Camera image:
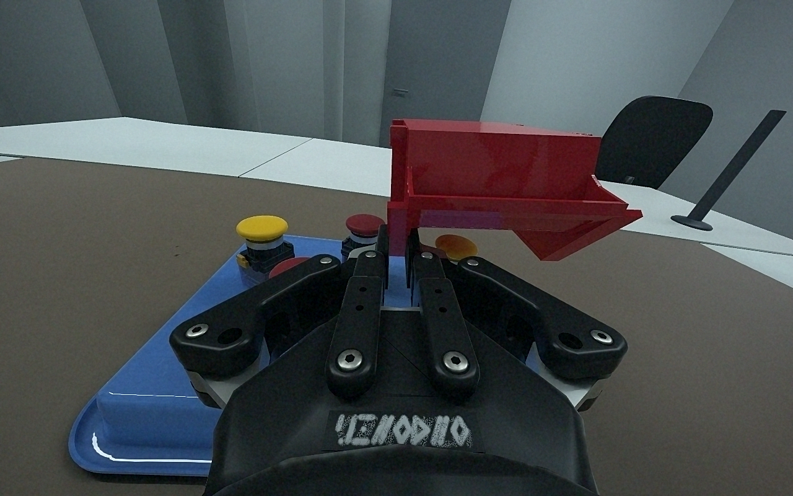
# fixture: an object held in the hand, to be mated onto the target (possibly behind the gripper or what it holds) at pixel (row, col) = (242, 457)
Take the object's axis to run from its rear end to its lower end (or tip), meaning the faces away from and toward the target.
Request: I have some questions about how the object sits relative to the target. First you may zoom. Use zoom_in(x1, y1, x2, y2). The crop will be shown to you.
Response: zoom_in(360, 80, 640, 360)
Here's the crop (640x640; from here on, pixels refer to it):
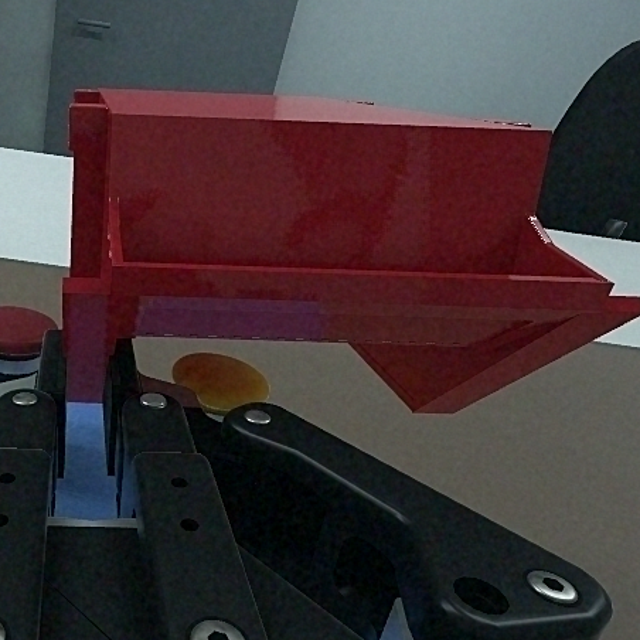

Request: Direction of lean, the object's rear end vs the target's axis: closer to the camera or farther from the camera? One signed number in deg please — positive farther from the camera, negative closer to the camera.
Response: 0
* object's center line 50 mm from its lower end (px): (232, 181)

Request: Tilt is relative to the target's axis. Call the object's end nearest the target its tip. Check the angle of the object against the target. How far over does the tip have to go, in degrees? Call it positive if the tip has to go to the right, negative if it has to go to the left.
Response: -6°
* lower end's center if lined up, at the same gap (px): (237, 321)

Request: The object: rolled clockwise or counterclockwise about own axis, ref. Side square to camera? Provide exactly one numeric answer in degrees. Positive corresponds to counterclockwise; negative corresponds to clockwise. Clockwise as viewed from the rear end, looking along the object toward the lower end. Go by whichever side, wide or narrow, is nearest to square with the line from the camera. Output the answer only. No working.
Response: 14
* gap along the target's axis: 22.5 mm
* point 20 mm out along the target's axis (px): (235, 327)
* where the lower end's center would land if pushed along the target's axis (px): (198, 366)
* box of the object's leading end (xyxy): [63, 257, 455, 416]
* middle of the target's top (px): (222, 371)

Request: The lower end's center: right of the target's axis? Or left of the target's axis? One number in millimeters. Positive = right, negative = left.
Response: -9.7

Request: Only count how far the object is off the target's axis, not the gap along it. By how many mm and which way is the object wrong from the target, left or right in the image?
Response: 9.7 mm left
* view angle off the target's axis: 64 degrees
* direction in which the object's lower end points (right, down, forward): [-0.04, 0.88, 0.48]
